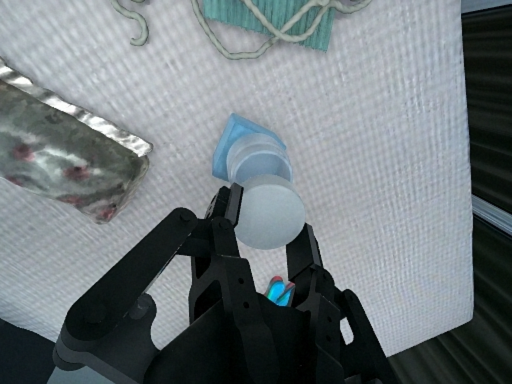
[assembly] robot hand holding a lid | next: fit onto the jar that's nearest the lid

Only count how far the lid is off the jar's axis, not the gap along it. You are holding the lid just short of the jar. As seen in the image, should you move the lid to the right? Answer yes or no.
Yes
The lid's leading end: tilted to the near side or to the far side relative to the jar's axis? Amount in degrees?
Far side, 3 degrees
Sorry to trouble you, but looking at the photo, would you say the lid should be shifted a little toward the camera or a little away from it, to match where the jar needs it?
toward
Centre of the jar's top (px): [263, 180]
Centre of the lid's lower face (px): [265, 206]
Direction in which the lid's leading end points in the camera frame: [-0.07, -0.43, 0.90]
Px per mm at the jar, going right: 1.4
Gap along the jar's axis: 9.8 mm
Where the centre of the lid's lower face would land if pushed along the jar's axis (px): [263, 199]
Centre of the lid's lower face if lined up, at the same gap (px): [265, 186]
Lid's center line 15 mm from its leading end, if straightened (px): [269, 217]
